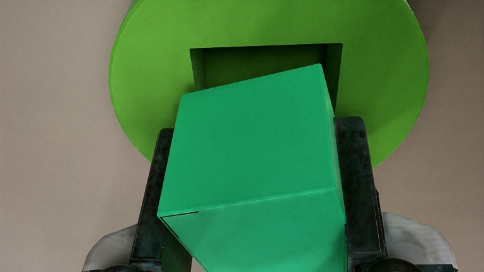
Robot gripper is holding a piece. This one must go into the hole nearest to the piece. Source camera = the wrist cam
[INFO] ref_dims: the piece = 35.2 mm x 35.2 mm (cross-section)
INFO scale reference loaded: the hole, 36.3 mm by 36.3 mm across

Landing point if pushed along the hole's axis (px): [267, 119]
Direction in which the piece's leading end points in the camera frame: [0.05, -0.74, 0.67]
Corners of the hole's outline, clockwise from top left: [189, 48], [343, 42], [330, 152], [205, 155]
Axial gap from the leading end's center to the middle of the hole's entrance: 3.1 mm
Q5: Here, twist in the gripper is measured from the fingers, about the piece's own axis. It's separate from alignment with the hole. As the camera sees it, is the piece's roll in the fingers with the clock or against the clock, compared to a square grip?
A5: against the clock
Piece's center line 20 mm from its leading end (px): [267, 189]
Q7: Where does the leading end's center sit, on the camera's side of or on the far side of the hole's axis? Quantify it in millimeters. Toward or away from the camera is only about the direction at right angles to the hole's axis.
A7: 5.0 mm to the far side
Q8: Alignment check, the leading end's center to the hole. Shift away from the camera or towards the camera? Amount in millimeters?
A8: 5.0 mm towards
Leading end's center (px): [268, 127]
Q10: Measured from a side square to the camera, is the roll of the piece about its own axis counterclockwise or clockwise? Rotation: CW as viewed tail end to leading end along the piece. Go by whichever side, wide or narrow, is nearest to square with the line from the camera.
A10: Counterclockwise
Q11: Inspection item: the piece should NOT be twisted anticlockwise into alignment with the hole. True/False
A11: True
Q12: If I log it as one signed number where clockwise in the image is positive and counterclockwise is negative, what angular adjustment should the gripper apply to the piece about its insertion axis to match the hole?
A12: 15.5°
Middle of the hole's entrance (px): [266, 105]
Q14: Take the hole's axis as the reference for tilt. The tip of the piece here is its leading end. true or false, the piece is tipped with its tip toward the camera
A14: true
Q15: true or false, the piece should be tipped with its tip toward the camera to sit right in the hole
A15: false
